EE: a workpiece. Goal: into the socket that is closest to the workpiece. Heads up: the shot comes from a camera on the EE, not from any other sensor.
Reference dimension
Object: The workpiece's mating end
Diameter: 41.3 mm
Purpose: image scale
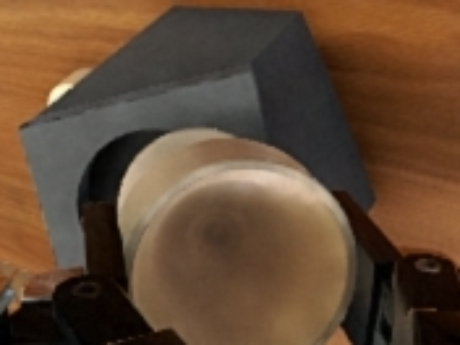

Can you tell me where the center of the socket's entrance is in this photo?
(153, 206)

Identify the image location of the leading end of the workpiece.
(196, 204)

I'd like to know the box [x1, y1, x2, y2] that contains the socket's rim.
[76, 129, 232, 279]

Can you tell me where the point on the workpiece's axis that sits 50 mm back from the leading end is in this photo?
(234, 266)

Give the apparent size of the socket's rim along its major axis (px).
156 px

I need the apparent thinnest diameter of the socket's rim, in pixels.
149 px

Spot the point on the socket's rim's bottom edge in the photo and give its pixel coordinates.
(151, 279)

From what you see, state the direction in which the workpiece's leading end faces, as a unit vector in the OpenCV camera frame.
[0.01, -0.21, 0.98]

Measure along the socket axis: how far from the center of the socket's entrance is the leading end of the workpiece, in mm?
Can't tell exactly at this size: probably 0 to 23 mm. A closer look would settle it.

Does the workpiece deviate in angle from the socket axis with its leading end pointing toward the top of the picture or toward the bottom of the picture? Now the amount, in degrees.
down, 1 deg

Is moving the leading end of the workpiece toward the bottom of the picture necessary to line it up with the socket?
yes

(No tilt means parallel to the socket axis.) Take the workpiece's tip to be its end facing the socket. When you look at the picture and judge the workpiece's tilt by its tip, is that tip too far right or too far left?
The tip is too far left.

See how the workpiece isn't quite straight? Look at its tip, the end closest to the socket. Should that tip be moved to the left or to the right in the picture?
Right
